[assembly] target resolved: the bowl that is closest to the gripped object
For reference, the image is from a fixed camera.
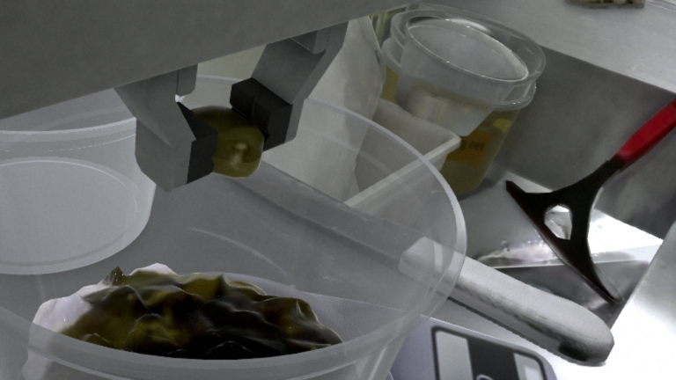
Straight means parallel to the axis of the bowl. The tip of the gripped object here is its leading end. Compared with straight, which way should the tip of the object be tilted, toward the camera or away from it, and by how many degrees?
Toward the camera, 7°
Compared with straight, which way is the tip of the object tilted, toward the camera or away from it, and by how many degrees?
Away from the camera, 7°
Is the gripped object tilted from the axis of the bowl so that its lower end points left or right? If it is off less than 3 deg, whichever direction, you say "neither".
neither
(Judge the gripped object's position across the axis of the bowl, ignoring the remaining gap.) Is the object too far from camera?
Yes
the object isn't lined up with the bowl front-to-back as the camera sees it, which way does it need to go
forward, toward the camera
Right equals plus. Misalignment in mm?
1.3 mm
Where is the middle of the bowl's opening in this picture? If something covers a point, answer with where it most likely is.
[212, 176]
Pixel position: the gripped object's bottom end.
[219, 154]
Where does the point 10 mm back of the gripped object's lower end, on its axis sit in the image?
[222, 128]
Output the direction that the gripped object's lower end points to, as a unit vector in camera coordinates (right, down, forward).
[-0.21, 0.77, 0.61]
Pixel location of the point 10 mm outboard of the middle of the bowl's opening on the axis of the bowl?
[215, 147]
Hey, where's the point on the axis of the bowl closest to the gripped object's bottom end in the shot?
[213, 167]
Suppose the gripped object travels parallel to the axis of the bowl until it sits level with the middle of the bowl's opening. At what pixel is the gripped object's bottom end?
[218, 163]
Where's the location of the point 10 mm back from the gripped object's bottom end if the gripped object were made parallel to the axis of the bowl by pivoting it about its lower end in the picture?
[221, 125]
